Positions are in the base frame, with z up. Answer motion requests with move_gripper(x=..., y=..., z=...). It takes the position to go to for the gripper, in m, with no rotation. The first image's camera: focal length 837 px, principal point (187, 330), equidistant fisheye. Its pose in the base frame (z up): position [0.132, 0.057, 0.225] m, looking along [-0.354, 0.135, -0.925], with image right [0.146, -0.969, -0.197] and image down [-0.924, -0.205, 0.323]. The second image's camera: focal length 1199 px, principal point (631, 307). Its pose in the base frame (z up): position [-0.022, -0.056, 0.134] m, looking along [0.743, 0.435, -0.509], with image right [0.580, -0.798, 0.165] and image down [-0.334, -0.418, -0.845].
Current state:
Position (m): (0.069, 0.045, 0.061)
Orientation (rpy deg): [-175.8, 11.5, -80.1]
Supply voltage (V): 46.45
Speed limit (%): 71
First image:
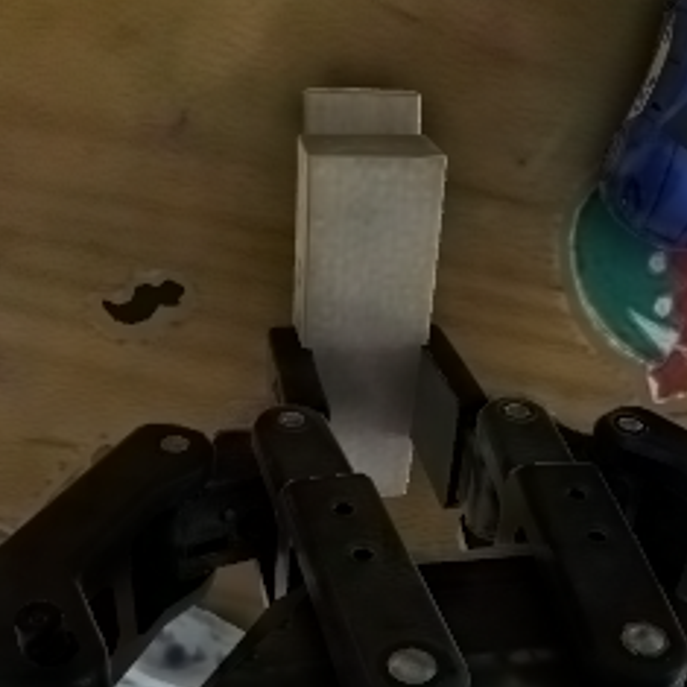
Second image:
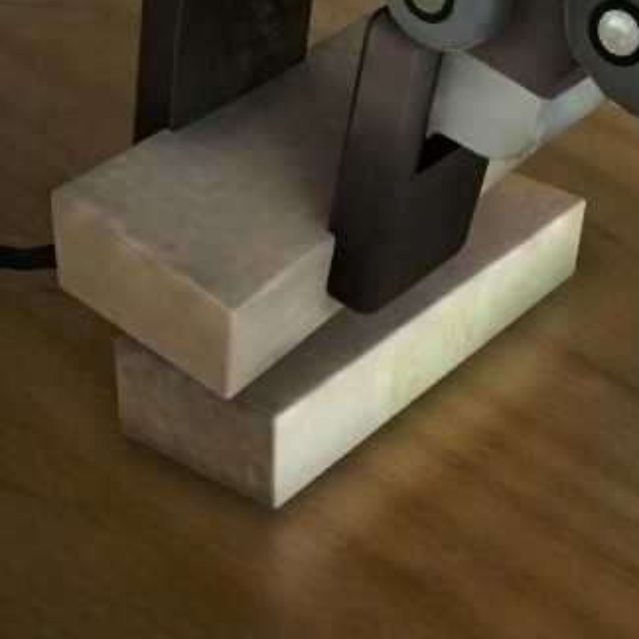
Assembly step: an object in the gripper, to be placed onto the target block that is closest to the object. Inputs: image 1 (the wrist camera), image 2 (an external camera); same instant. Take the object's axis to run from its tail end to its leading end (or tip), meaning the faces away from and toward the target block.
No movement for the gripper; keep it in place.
move_gripper(x=0.069, y=0.045, z=0.061)
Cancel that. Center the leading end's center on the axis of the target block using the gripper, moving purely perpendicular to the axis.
move_gripper(x=0.075, y=0.045, z=0.061)
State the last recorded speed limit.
71%
